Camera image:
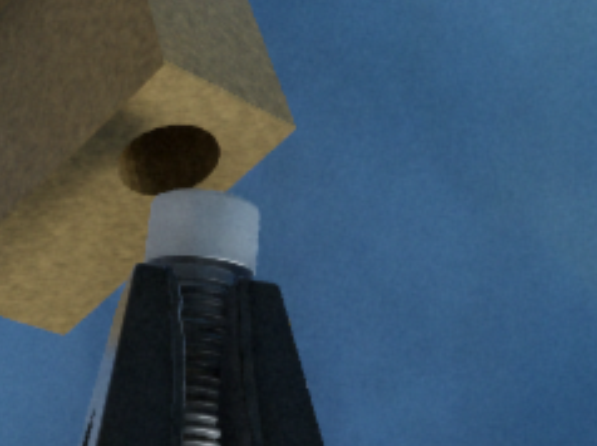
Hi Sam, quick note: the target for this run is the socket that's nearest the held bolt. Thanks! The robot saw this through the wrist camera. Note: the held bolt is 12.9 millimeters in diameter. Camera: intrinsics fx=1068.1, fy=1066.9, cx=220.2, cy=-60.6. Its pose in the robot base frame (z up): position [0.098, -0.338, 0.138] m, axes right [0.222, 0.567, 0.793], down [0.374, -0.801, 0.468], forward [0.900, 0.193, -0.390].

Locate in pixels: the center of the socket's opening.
(169, 161)

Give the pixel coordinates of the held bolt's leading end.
(206, 203)

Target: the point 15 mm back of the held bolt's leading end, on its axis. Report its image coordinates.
(193, 335)

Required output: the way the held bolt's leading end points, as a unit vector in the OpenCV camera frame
[0.09, -0.86, 0.51]

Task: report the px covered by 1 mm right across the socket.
7.6

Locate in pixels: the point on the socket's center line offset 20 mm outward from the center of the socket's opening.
(200, 289)

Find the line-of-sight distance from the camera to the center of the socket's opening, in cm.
14.5 cm

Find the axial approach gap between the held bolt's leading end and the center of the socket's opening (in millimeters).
13

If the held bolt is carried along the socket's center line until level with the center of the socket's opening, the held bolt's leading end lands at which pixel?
(184, 122)

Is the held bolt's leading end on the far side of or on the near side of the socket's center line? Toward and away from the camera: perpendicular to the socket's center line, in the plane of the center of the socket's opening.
near side

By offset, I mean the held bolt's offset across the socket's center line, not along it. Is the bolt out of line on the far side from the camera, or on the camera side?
On the camera side, 7 mm.

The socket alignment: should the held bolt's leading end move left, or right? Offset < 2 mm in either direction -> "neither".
left

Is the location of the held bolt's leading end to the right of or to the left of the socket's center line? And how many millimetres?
3 mm right

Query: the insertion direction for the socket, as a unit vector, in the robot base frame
[0.42, 0.50, -0.76]

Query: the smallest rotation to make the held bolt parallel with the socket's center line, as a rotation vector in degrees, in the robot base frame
[-22, -6, -16]

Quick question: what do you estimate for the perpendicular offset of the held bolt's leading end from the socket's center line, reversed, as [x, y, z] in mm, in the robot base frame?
[5.2, -5.1, -0.5]

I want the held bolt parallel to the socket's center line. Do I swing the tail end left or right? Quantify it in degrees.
20° right

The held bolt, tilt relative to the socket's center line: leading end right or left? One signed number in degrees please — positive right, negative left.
20

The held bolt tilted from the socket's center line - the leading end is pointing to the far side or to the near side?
near side

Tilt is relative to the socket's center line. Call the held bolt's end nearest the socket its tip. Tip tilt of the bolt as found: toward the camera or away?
As found, the tip is tilted 20° toward the camera.
